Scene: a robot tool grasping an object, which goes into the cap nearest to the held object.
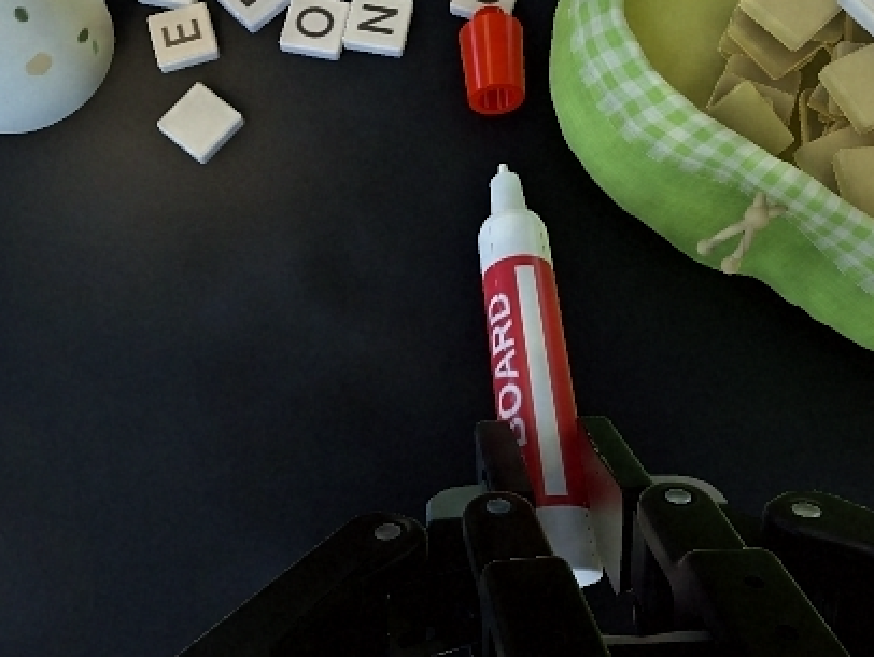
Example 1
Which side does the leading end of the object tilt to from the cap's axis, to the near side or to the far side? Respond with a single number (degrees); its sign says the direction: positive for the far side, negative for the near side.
16
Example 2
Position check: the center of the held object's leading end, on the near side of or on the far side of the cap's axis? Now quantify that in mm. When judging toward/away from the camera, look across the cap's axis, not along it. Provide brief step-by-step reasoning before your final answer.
Leading end at [502, 165], cap at [496, 99]
Gap along the axis ≈ 22.7 mm
Pushed straight in, it lands at [496, 92]
Its miss has a component of 7.0 px to the near side
Scale that way ≈ 1.97 px/mm
Offset = 7.0 / 1.97 = 3.6 mm
=> Near side, 3.6 mm
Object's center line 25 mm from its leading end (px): [512, 236]
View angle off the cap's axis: 58°
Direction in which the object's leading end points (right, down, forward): [-0.05, -0.87, 0.49]
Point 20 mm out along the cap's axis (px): [502, 162]
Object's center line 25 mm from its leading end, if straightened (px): [510, 249]
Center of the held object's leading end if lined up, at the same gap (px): [503, 171]
